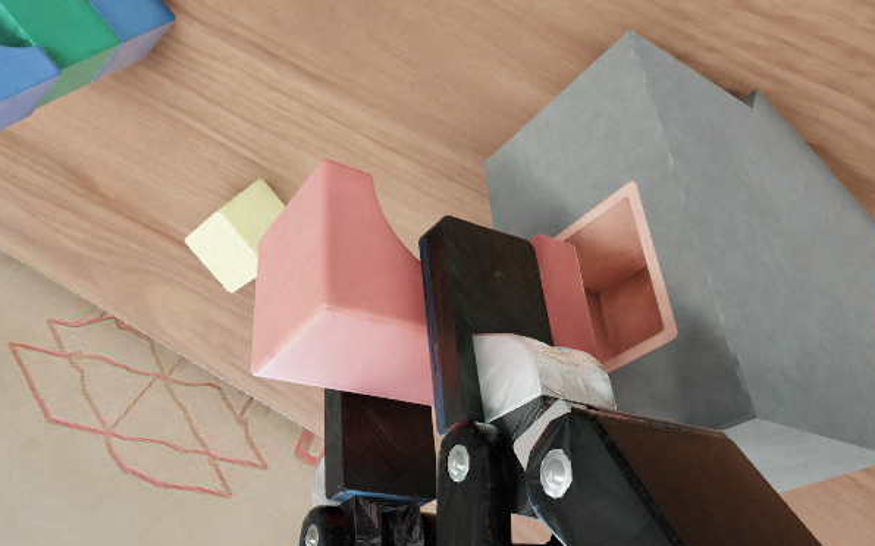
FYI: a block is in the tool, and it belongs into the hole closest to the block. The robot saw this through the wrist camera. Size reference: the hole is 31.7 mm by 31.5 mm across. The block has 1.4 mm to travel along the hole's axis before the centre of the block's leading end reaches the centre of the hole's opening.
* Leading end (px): (541, 333)
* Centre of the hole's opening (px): (586, 295)
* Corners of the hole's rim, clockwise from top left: (525, 267), (628, 194), (665, 331), (545, 393)
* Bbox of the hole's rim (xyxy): [525, 194, 665, 393]
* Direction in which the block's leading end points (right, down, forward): [0.83, 0.23, 0.51]
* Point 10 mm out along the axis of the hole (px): (551, 282)
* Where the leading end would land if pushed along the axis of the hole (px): (545, 335)
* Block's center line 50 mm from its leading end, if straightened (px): (338, 272)

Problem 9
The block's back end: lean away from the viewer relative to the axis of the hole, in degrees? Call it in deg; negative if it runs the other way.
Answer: 0.2

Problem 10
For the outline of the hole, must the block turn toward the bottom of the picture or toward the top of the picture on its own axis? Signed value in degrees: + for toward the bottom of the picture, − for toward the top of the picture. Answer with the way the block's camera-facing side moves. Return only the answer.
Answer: -1.1

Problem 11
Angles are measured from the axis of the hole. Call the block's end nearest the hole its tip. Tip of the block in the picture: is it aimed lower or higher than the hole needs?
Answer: higher

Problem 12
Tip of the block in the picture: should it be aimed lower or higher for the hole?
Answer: lower

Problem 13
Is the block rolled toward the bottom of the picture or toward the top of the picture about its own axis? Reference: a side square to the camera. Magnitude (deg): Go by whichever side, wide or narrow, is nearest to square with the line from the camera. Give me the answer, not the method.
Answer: Up, 33.7 degrees

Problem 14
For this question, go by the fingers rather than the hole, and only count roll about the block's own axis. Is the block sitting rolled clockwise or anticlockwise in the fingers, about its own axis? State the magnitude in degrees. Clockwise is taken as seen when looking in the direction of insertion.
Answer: Clockwise, 1.5 degrees

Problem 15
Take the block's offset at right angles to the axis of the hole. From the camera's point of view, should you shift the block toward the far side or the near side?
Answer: The near side

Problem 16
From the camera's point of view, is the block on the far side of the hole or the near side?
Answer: The far side
